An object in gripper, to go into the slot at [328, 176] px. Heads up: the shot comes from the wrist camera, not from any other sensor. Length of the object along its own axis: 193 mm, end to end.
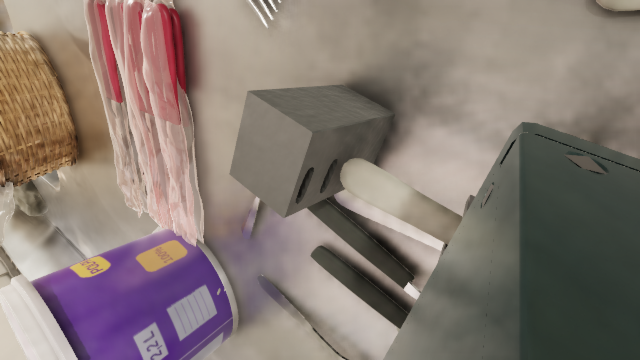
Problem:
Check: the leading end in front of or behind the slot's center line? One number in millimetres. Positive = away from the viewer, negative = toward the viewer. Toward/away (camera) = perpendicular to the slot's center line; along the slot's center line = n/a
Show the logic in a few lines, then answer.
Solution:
Leading end at (342, 168), slot at (328, 176)
Gap along the axis ≈ 3.0 mm
Pushed straight in, it lands at (337, 165)
Its miss has a component of 1.1 px away from the viewer
Scale that way ≈ 0.81 px/mm
Offset = 1.1 / 0.81 = 1.4 mm
Answer: 1.4
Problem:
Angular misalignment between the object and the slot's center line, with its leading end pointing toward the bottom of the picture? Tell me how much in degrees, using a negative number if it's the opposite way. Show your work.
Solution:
Leading end at (342, 168)
50 mm back along its center line: (434, 219)
If it were straight, that would be at (429, 226)
The difference has a component of 8.7 px toward the top of the picture
At about 2.27 px/mm, that's 8.7 / 2.27 = 3.8 mm
Its rear end leans asin(3.8 / 50) = 4° that way, so its leading end points toward the bottom of the picture
Answer: 4
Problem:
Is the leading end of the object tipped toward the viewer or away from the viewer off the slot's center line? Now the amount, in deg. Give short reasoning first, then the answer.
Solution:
If it were straight, the object would be seen about 67° from end-on
It's seen about 69° from end-on
Its rear end leans 69 - 67 = 2° away from the viewer, so its leading end points toward the viewer
Answer: toward, 2°
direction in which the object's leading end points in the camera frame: [-0.79, -0.47, 0.40]
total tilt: 5°
